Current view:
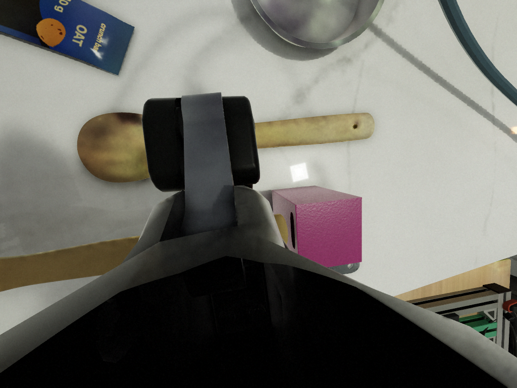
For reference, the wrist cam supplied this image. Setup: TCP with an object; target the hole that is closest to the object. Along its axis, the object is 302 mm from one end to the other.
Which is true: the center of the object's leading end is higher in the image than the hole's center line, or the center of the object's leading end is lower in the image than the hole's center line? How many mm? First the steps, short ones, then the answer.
Leading end at (286, 230), hole at (292, 230)
Gap along the axis ≈ 5.0 mm
Pushed straight in, it lands at (293, 229)
Its miss has a component of 0.9 px toward the top of the picture
Scale that way ≈ 1.41 px/mm
Offset = 0.9 / 1.41 = 0.6 mm
Answer: 0.6 mm higher

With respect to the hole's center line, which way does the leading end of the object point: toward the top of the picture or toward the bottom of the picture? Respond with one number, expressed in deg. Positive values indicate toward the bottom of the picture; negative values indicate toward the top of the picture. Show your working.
Leading end at (286, 230)
50 mm back along its center line: (216, 241)
If it were straight, that would be at (215, 239)
The difference has a component of 1.7 px toward the bottom of the picture
At about 1.49 px/mm, that's 1.7 / 1.49 = 1.1 mm
Its back end leans asin(1.1 / 50) = 1° that way, so its leading end points toward the top of the picture
Answer: -1
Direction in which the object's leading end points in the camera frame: [0.99, -0.13, 0.09]
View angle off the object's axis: 78°
